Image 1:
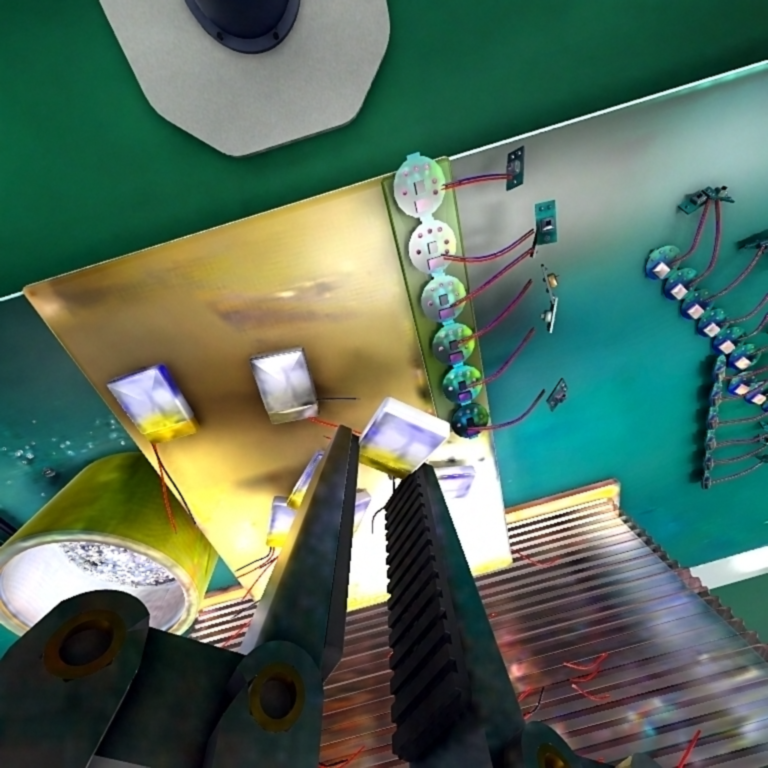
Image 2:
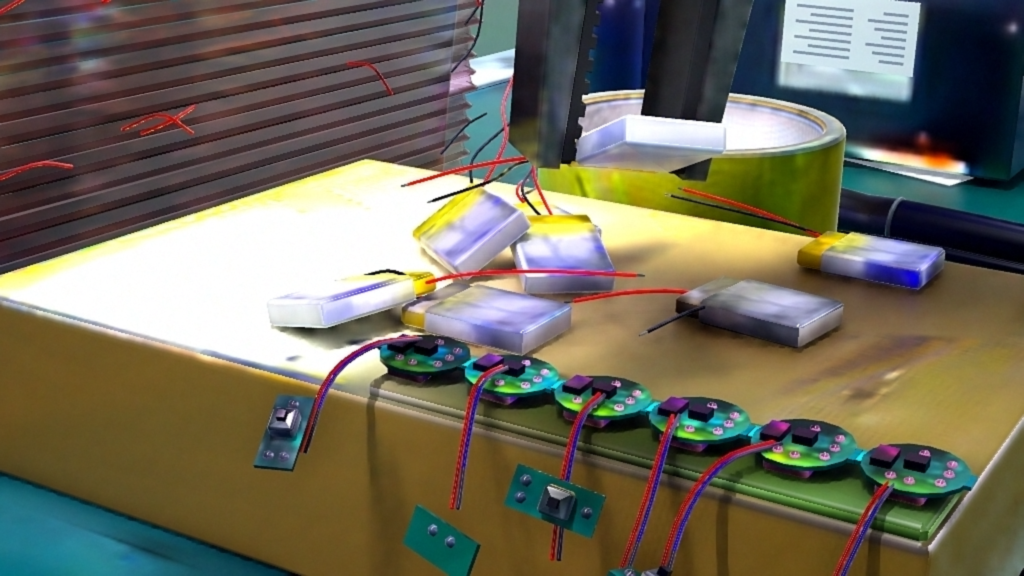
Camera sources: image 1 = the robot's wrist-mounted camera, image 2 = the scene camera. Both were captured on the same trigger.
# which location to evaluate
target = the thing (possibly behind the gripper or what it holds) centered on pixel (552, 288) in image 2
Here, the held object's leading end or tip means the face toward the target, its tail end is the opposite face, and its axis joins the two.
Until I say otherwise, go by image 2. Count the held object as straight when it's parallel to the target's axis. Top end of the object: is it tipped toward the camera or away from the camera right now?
away
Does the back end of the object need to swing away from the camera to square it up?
No
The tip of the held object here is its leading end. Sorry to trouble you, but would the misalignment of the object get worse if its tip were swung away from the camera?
No
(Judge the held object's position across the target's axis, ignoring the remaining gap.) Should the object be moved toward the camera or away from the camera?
away from the camera
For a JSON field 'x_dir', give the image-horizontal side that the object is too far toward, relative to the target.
left
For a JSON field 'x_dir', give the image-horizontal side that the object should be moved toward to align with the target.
right
